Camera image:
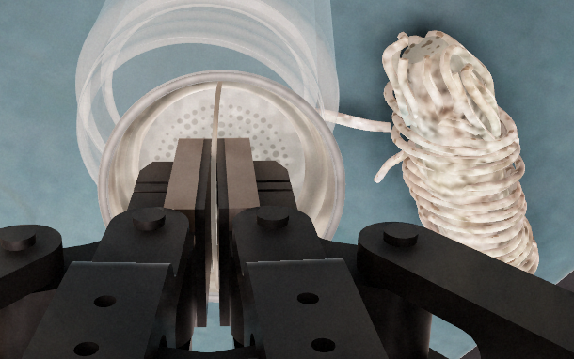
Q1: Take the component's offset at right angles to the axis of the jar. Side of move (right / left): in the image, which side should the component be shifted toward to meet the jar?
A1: Left
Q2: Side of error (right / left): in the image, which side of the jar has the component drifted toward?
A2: Right
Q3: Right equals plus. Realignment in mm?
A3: -6.1 mm
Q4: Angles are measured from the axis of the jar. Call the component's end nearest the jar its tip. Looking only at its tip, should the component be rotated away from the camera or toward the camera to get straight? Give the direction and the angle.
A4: Toward the camera, 18°
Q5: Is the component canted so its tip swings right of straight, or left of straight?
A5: Left
